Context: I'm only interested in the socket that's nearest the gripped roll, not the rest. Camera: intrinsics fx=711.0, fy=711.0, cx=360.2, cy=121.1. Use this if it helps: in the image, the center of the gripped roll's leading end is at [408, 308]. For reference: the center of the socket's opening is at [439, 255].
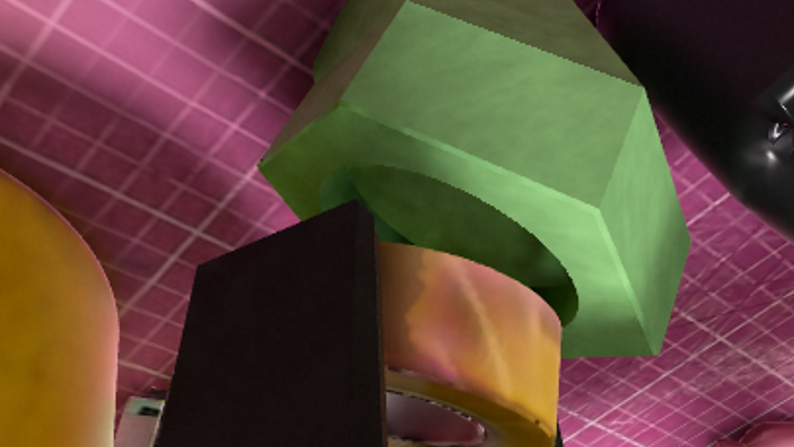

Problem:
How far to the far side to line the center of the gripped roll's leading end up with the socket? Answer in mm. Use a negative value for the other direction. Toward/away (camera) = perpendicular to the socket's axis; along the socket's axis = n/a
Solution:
4.5
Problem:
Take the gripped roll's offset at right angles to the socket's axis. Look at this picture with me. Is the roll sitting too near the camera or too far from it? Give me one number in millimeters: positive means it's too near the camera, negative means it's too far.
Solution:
+4.5 mm
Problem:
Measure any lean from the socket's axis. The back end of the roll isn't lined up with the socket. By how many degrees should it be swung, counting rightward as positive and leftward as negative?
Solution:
-15°
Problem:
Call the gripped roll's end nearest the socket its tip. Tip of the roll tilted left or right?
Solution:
Left
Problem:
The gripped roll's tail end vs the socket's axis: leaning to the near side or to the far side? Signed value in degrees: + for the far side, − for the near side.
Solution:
-2
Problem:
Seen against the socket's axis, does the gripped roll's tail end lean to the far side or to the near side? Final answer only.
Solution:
Near side
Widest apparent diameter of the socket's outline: 287 px
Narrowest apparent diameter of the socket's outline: 116 px
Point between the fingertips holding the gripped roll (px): [392, 330]
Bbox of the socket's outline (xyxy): [319, 164, 578, 332]
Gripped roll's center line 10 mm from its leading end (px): [396, 374]
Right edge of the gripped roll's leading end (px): [553, 344]
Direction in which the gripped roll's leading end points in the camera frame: [0.21, -0.80, 0.56]
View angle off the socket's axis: 66°
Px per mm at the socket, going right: 6.1
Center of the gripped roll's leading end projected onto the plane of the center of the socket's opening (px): [441, 243]
